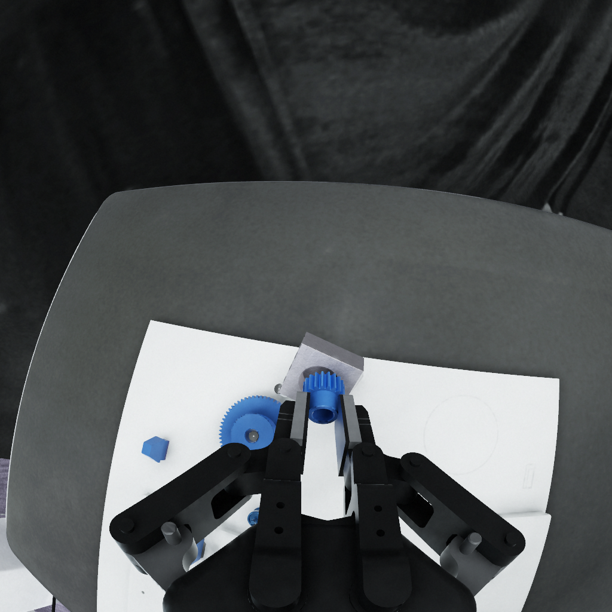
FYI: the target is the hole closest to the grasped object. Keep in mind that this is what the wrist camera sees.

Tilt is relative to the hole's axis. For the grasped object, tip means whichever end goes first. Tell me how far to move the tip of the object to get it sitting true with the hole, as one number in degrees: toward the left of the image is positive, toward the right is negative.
-9°

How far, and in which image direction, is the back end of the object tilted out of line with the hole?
9° to the right

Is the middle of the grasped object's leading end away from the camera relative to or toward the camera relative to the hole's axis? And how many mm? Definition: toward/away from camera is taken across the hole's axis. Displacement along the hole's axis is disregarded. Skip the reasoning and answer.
toward, 2.5 mm

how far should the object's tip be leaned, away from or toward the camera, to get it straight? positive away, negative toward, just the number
+12°
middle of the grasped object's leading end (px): (323, 385)
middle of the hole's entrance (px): (319, 384)
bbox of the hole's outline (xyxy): [298, 366, 339, 400]
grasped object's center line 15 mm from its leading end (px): (323, 407)
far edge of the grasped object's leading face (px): (319, 398)
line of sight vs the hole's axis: 34°
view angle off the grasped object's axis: 47°
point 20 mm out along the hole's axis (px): (313, 405)
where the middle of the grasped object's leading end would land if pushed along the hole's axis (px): (324, 381)
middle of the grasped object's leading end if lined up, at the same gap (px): (317, 388)
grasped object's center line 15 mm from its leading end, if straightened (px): (319, 402)
